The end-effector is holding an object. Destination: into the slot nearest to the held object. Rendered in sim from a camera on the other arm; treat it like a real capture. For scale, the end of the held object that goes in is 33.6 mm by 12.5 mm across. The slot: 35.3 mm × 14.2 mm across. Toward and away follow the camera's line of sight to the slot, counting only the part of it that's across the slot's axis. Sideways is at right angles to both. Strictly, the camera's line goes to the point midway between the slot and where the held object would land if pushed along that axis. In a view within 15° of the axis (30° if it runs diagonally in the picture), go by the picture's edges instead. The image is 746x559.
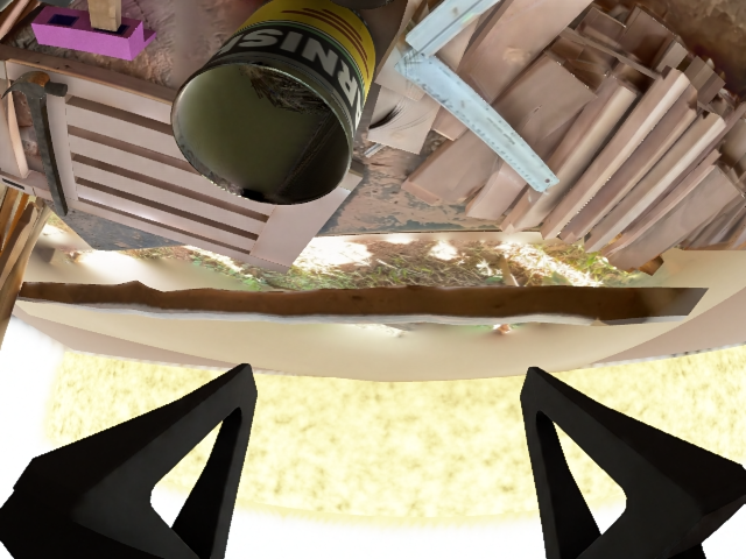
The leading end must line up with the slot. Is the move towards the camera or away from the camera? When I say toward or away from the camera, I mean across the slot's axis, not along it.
towards
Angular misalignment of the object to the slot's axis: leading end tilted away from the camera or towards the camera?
away
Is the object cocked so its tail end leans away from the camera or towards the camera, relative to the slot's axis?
towards
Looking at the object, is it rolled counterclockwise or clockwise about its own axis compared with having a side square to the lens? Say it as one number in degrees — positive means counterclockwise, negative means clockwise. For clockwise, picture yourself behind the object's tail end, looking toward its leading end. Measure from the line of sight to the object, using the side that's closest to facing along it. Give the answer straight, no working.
-31
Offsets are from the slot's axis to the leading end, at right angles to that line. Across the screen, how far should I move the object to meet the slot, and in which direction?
5.6 mm to the right
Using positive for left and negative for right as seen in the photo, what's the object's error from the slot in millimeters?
+5.6 mm
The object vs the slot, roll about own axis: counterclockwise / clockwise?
counterclockwise
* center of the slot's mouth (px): [111, 27]
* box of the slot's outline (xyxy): [96, 21, 127, 34]
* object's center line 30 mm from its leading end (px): [104, 10]
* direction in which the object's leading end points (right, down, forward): [-0.54, -0.04, 0.84]
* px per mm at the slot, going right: 0.9
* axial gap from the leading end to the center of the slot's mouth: 3.2 mm
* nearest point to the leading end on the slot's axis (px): [111, 25]
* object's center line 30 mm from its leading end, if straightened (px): [103, 6]
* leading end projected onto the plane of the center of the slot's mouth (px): [106, 27]
